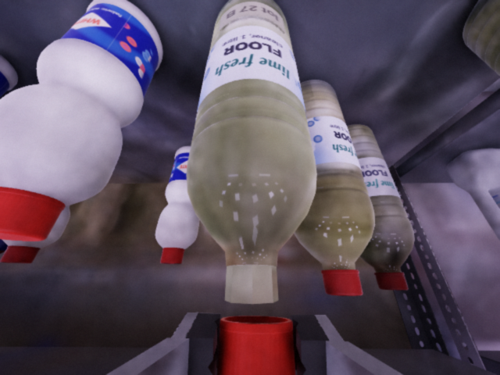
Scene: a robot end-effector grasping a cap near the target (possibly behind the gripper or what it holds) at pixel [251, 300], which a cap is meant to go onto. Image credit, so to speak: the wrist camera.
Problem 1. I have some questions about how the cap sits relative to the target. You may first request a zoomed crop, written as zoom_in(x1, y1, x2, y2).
zoom_in(200, 245, 330, 375)
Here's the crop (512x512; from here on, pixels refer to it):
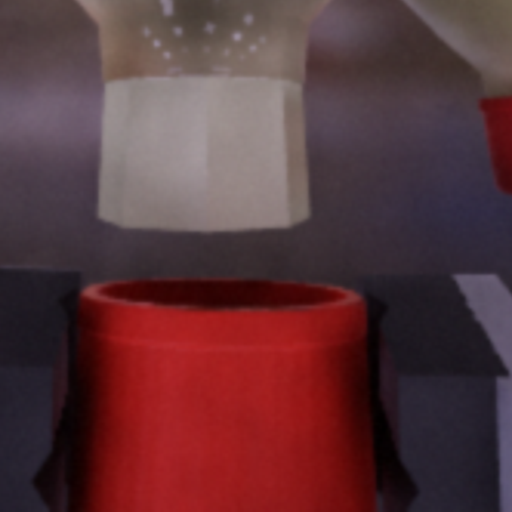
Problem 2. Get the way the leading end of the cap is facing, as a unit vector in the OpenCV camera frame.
[0.01, -0.85, 0.53]
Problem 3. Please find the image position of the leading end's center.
(221, 291)
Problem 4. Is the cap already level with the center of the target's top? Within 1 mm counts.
No
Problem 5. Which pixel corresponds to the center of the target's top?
(202, 217)
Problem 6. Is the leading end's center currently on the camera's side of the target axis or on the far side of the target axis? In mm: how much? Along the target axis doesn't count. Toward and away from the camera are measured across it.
Unclear from this view: somewhere between 9.0 mm to the camera's side and 5.0 mm to the far side. I'd look again from closer, or from another side.
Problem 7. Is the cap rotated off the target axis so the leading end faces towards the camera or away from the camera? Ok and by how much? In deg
5° away
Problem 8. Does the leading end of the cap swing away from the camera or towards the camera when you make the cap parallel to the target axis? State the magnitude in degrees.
5° towards
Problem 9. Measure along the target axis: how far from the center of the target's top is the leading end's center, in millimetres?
6.1 mm
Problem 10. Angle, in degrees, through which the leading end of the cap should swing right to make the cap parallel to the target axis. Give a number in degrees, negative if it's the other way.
-1
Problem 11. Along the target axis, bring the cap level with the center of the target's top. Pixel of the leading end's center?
(220, 224)
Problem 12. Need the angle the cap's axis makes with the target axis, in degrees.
5
